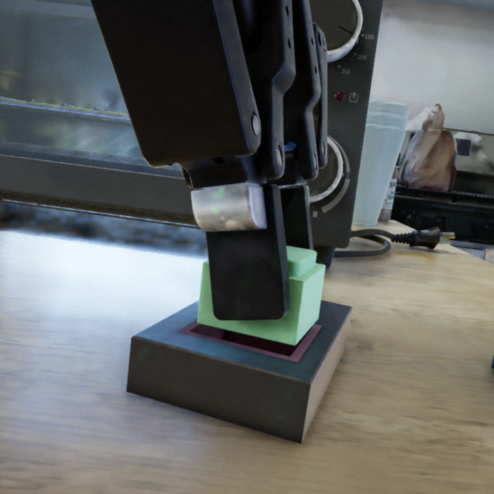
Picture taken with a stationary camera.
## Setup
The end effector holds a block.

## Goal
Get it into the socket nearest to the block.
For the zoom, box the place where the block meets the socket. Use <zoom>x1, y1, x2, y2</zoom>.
<zoom>140, 180, 370, 410</zoom>
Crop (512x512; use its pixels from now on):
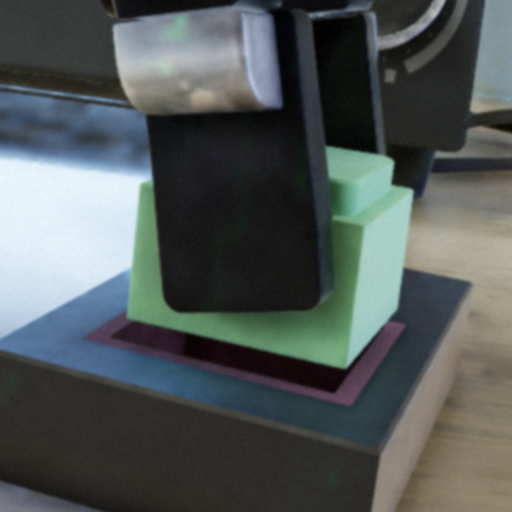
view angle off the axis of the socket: 71°
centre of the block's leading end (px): (269, 314)
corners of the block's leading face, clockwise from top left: (125, 319), (209, 269), (397, 310), (345, 370)
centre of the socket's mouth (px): (255, 330)
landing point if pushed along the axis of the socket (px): (266, 333)
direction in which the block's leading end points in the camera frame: [-0.12, 0.98, 0.16]

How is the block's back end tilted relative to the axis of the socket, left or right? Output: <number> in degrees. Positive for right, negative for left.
-1

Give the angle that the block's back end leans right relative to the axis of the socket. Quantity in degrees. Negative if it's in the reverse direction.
-1

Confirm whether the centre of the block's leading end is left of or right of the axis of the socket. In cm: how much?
right, 0.17 cm

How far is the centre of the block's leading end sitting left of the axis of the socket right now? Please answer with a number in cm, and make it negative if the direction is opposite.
-0.17

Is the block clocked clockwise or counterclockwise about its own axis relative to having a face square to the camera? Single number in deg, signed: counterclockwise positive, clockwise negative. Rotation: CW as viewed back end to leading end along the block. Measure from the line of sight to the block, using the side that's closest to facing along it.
-16
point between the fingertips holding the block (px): (293, 278)

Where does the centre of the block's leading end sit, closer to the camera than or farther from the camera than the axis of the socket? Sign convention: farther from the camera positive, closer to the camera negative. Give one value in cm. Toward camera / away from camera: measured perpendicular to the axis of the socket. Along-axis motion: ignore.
-0.02
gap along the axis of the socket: 0.29 cm
